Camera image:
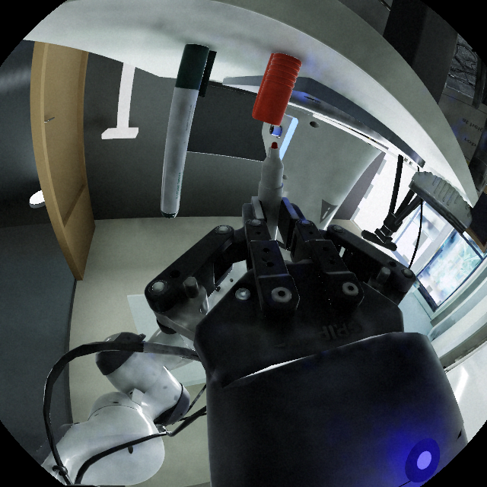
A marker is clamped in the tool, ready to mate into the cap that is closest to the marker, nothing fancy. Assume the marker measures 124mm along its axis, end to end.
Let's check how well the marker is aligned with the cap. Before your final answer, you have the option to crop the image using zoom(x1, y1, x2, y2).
zoom(230, 90, 330, 190)
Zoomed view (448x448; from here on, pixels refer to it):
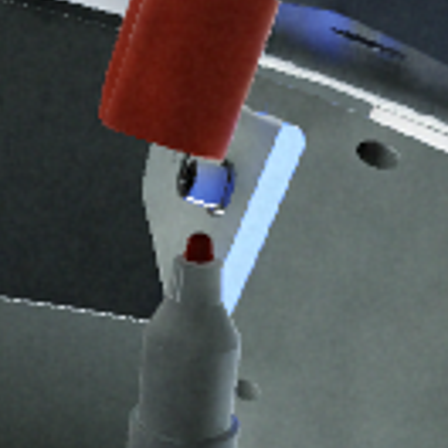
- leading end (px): (200, 233)
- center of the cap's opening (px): (163, 140)
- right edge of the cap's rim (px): (216, 157)
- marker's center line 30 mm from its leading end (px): (184, 418)
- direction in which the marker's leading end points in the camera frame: [0.01, -0.72, -0.69]
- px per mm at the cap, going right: 7.6
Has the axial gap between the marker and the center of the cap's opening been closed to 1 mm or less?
no
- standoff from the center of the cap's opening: 12 mm
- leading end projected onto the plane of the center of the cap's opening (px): (226, 157)
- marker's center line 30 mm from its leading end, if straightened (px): (139, 415)
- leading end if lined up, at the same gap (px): (138, 219)
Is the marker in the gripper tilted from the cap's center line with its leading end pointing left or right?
left
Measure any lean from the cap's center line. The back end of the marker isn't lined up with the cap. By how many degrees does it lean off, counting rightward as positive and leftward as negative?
+13°
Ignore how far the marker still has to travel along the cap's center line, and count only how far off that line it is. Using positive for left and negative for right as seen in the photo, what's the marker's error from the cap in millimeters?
-9 mm
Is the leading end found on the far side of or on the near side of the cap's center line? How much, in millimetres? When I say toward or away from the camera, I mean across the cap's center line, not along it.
Hard to tell from this view: somewhere between 13 mm to the near side and 7 mm to the far side. A closer look or another angle would help.
